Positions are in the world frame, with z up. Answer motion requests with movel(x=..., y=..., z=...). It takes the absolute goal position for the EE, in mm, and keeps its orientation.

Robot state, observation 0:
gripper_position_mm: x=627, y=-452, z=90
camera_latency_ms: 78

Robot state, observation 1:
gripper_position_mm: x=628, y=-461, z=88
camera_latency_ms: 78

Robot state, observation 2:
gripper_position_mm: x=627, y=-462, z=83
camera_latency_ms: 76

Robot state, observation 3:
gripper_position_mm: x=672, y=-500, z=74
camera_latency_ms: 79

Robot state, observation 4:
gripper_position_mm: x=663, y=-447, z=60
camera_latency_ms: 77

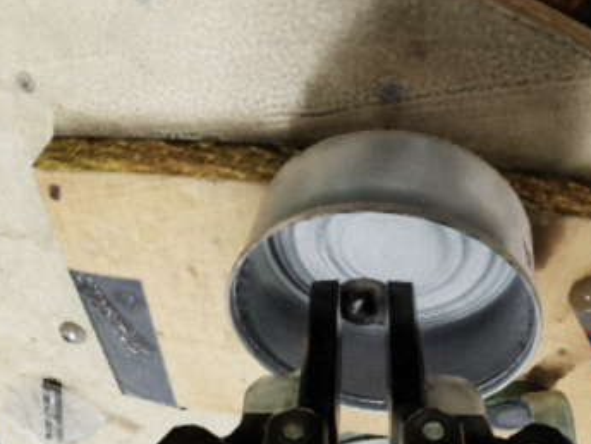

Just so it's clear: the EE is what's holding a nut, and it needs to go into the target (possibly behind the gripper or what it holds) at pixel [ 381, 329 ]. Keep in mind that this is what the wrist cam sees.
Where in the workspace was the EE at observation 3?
x=672, y=-500, z=74

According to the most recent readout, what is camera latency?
77 ms

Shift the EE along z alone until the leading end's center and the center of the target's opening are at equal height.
movel(x=663, y=-447, z=55)

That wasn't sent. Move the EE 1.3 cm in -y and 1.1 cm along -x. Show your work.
Now at x=663, y=-447, z=60
Move by x=-11, y=-13, z=0
x: 663 - 11 = 652
y: -447 - 13 = -460
z: 60 + 0 = 60
So: movel(x=652, y=-460, z=60)
